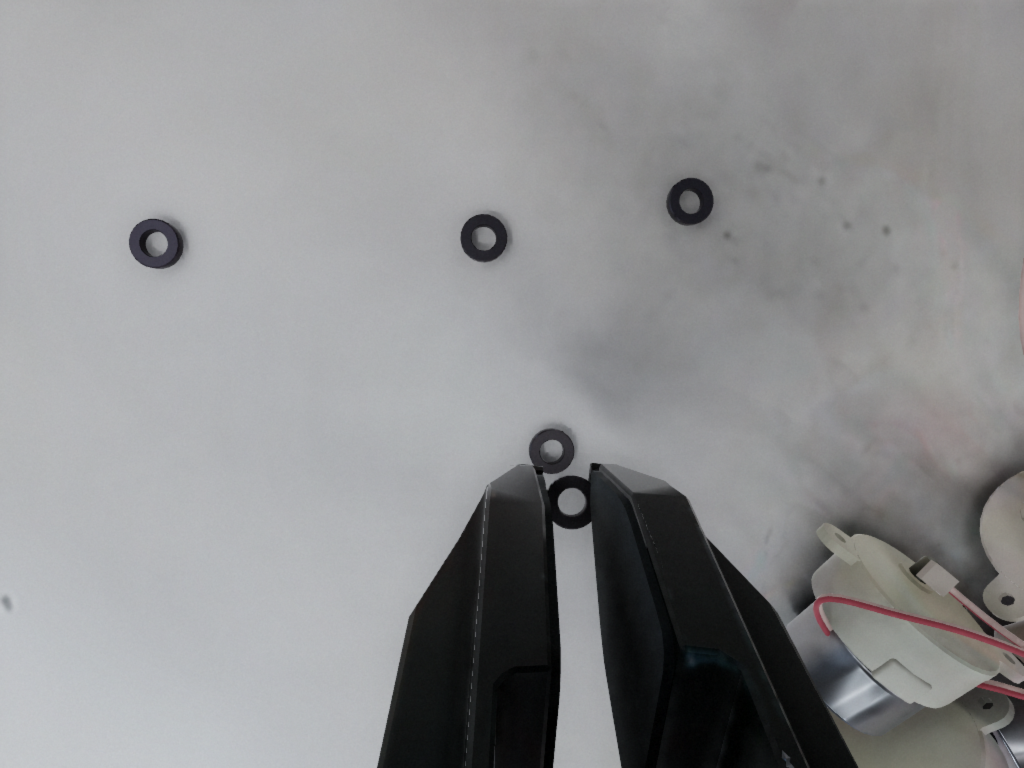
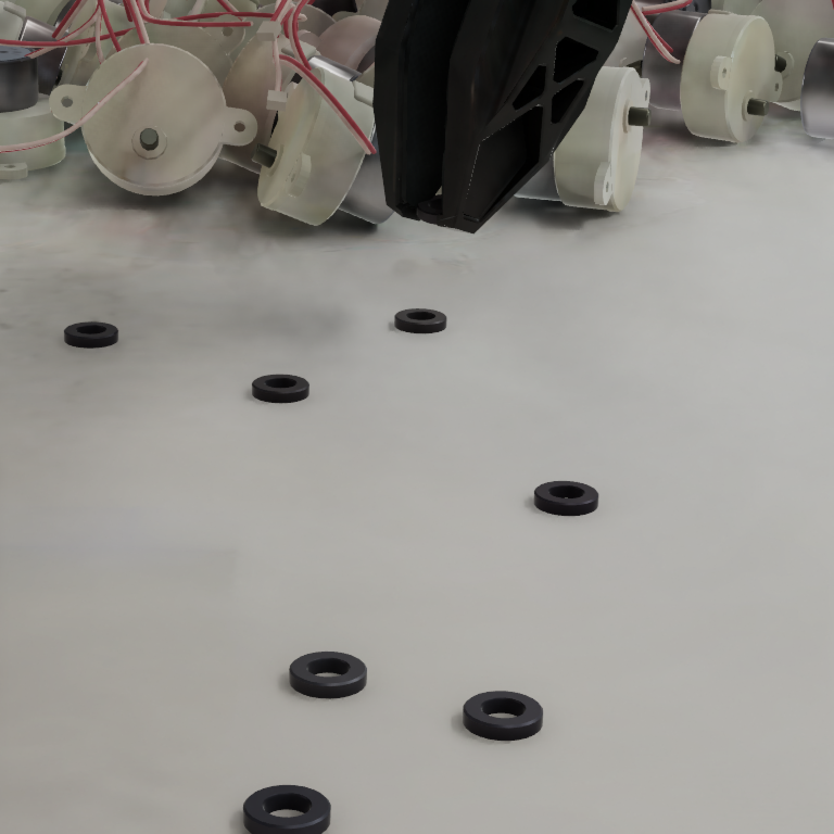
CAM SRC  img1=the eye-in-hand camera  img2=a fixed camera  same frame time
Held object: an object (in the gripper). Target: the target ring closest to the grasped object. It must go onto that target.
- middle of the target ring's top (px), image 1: x=552, y=451
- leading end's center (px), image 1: x=571, y=500
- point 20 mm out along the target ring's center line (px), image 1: x=568, y=473
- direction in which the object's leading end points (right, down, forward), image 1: [0.01, 0.05, 1.00]
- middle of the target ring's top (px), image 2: x=420, y=315
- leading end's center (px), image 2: x=443, y=215
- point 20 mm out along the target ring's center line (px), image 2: x=423, y=207
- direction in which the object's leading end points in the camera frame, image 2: [0.01, 0.88, 0.47]
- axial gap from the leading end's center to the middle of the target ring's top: 17.6 mm
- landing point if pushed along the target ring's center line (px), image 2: x=440, y=308
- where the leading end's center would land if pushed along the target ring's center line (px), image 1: x=556, y=478
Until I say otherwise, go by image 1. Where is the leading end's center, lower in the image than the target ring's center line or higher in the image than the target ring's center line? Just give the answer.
lower
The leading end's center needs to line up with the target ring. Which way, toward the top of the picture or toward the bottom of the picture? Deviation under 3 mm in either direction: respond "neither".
up
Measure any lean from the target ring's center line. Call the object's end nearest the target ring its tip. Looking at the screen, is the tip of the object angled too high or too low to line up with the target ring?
Too low
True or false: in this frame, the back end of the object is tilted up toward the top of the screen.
True
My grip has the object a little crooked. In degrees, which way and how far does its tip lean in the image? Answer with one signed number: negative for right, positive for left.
-5°
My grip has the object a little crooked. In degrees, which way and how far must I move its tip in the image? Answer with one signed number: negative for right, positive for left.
5°
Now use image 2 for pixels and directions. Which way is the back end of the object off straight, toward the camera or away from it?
Toward the camera, by 8°.
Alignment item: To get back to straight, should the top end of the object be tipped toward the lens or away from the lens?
The top end should be tipped 8° away from the lens.
